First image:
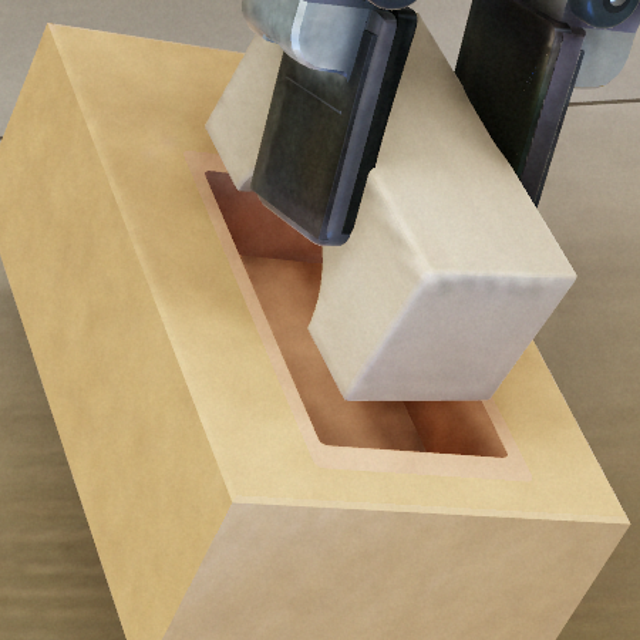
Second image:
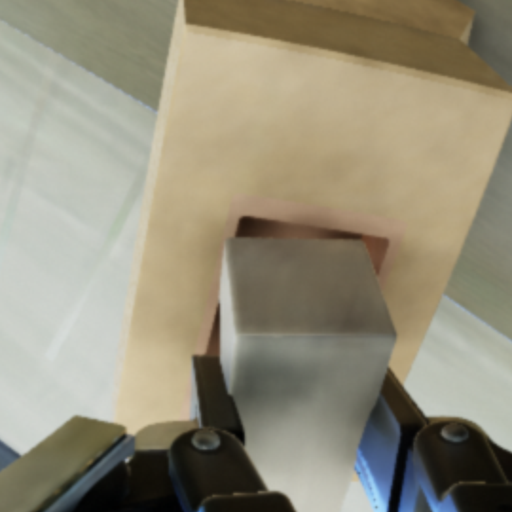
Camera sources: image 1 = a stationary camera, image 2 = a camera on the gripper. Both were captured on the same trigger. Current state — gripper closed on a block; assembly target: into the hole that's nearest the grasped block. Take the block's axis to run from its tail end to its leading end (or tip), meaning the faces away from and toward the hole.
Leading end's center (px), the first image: (343, 261)
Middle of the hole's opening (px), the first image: (351, 309)
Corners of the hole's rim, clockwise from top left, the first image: (202, 169), (377, 191), (510, 458), (320, 445)
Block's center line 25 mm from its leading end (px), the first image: (412, 151)
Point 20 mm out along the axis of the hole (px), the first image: (399, 216)
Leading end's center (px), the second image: (277, 346)
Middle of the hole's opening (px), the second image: (280, 346)
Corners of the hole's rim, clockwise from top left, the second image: (240, 214), (391, 238), (311, 448), (184, 435)
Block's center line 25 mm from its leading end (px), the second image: (292, 431)
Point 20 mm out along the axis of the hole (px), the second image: (290, 404)
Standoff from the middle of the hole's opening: 6.2 mm
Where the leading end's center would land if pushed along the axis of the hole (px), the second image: (274, 330)
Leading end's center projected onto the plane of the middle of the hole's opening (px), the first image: (328, 289)

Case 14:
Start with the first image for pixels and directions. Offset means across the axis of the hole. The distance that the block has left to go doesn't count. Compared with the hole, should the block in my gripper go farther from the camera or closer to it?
It should go closer to the camera.

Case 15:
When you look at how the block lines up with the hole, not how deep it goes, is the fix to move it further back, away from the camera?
No

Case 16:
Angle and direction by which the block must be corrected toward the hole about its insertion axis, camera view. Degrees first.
8° clockwise

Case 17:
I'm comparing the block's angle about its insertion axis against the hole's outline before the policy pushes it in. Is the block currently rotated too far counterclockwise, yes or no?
Yes.

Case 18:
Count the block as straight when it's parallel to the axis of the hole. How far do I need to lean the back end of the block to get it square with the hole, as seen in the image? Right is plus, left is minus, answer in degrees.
-4°

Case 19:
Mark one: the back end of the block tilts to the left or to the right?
right

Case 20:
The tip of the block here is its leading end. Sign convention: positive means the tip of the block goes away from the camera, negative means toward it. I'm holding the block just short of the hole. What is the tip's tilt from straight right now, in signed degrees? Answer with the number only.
3

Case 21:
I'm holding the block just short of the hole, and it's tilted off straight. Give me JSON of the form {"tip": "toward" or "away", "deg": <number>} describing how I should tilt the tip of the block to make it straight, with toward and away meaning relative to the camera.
{"tip": "toward", "deg": 3}

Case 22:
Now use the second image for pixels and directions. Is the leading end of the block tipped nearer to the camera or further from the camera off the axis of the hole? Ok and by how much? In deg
Nearer, 5 degrees

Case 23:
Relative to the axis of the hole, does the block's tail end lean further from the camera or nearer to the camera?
Further
